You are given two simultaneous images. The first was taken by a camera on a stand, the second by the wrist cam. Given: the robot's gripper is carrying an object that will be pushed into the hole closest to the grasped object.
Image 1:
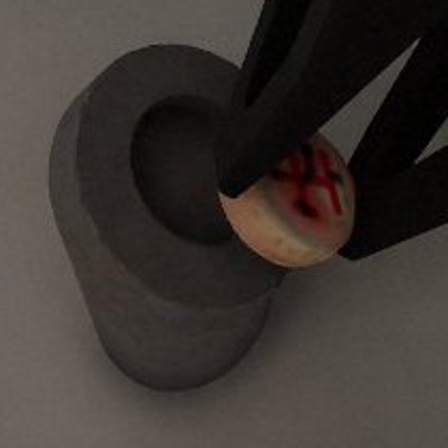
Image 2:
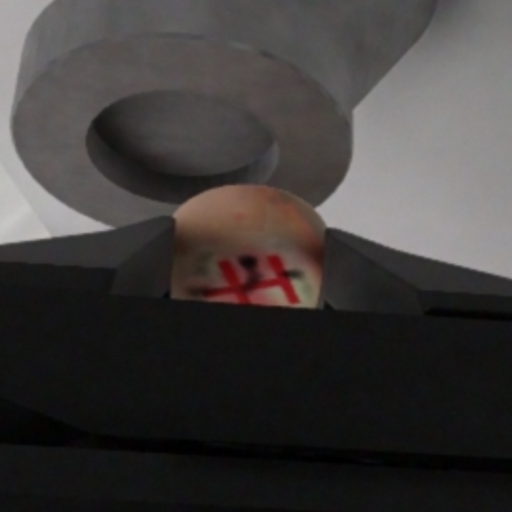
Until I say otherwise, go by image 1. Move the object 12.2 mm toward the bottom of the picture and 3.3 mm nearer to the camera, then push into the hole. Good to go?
No. That move goes the wrong way. Swing the object's back end 5° toward the bottom of the picture and 6° nearer to the camera, pivoting on its leading end. Shift the object 12.2 mm toward the top of the picture and 3.3 mm nearer to the camera. Then push it straight in.
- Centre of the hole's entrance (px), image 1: (198, 166)
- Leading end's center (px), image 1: (272, 199)
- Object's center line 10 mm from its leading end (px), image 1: (303, 178)
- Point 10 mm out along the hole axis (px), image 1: (224, 150)
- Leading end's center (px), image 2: (248, 234)
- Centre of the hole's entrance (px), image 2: (182, 151)
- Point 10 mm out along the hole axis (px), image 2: (178, 203)
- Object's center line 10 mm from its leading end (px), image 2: (246, 284)
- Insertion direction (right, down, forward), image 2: [0.02, -0.85, 0.53]
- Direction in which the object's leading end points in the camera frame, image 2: [0.01, -0.77, 0.63]
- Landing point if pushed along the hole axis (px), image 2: (251, 175)
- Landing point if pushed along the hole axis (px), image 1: (240, 215)
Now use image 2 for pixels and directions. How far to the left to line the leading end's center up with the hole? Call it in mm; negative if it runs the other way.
11.4
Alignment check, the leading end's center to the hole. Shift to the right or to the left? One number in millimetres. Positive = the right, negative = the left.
-11.4
